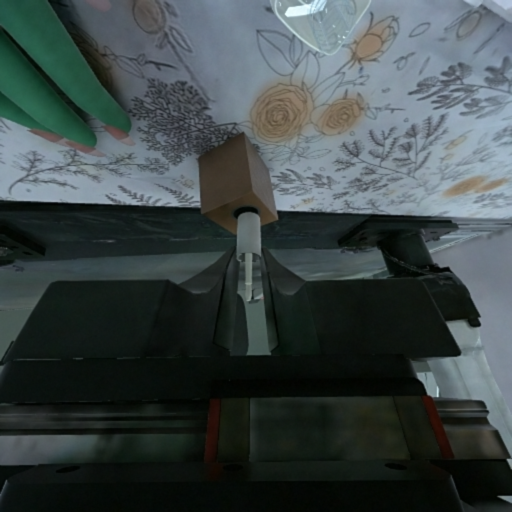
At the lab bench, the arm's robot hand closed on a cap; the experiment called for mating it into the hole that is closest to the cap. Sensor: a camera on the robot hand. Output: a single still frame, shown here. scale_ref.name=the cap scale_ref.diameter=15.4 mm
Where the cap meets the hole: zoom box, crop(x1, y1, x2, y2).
crop(170, 160, 310, 300)
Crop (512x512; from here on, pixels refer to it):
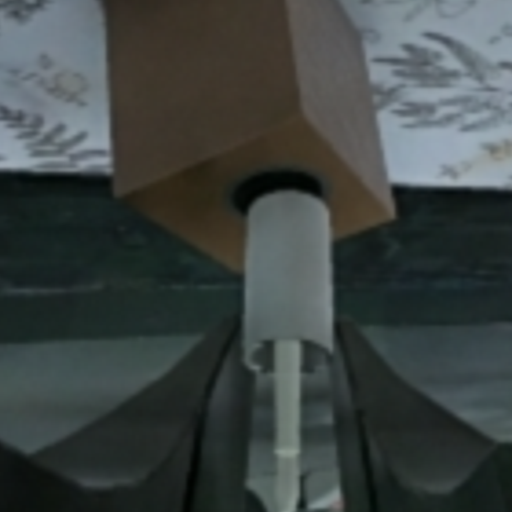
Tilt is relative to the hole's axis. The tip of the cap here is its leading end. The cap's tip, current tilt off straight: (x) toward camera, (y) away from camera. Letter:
y
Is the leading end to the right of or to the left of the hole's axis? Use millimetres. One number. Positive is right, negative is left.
1.7
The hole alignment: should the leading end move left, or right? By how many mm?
1.7 mm left
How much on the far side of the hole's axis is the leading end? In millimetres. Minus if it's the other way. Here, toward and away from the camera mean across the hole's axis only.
-1.6
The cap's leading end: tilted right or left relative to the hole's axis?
Right
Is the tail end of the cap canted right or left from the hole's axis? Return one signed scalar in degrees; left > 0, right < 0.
7
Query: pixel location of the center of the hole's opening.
(277, 195)
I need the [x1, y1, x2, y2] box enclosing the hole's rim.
[231, 169, 322, 219]
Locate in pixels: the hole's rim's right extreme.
(323, 189)
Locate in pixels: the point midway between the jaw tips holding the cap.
(289, 303)
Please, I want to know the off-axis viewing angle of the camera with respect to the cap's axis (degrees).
53
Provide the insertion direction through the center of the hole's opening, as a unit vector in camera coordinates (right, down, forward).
[-0.13, -0.94, 0.33]
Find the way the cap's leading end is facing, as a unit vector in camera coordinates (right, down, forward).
[-0.01, -0.90, 0.44]
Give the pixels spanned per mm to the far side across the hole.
2.7
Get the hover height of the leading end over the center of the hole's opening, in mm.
5.3
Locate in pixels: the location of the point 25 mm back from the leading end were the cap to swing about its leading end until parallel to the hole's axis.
(305, 336)
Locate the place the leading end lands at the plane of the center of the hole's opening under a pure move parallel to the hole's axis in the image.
(285, 190)
